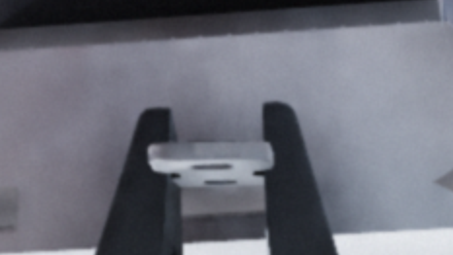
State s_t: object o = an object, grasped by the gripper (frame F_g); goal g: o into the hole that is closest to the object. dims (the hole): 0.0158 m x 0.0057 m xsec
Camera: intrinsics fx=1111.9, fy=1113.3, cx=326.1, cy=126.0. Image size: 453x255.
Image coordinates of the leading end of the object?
(222, 179)
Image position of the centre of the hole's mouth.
(203, 195)
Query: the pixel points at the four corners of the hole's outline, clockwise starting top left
(143, 178), (264, 170), (265, 213), (143, 221)
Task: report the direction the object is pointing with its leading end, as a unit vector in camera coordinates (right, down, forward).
[-0.06, 0.11, 0.99]
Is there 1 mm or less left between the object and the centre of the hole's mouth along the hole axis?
no
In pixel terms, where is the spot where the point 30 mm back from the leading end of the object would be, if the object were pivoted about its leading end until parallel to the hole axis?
(172, 107)
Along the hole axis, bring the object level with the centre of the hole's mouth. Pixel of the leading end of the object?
(228, 188)
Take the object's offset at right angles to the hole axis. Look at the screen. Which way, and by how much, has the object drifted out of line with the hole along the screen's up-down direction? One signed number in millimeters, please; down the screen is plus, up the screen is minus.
-1.0 mm
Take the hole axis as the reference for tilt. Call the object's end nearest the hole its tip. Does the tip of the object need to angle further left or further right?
Further right
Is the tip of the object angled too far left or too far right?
Too far left
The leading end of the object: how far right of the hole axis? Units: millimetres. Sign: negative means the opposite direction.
3.2
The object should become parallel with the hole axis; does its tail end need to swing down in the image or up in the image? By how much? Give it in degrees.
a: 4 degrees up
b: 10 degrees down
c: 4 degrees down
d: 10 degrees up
d
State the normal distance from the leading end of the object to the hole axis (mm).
3.4 mm
